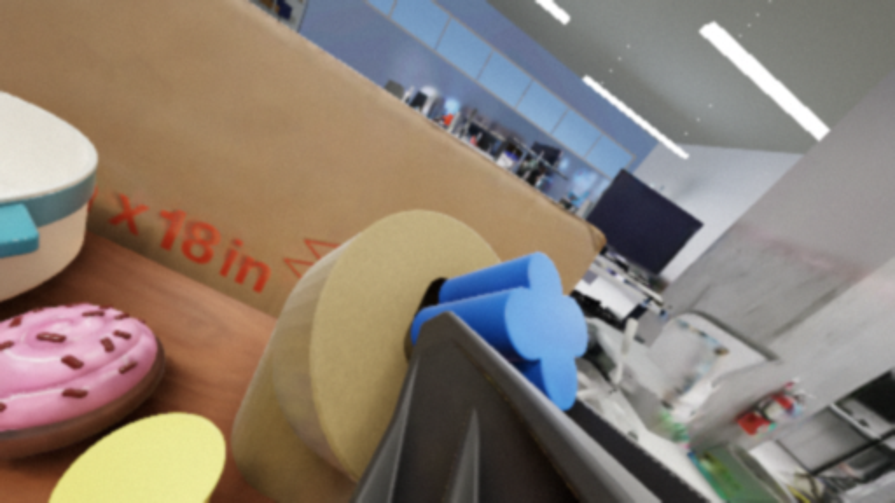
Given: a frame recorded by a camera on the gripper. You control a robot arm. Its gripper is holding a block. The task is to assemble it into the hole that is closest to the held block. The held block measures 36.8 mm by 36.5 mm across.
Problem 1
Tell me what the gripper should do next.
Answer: Twist the block 15° counterclockwise, as seen from its back end. Then push it straight in.
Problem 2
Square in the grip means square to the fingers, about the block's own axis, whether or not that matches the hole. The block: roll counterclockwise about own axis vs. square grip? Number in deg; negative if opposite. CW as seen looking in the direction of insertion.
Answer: -24
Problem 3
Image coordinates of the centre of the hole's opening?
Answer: (451, 334)
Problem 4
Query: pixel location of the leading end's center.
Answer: (458, 333)
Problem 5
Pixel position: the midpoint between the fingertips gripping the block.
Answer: (477, 339)
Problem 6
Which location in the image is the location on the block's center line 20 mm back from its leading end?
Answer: (498, 329)
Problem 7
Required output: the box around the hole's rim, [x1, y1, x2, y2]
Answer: [394, 267, 492, 406]
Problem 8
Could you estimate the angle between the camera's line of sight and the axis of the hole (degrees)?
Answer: 43°
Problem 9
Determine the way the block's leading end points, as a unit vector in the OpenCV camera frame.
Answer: [-0.66, 0.28, 0.70]
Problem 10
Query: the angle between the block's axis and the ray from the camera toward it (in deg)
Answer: 43°
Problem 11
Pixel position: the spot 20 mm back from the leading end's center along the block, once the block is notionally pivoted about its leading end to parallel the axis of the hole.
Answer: (499, 330)
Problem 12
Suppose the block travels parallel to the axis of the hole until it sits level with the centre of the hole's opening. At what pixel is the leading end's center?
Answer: (452, 334)
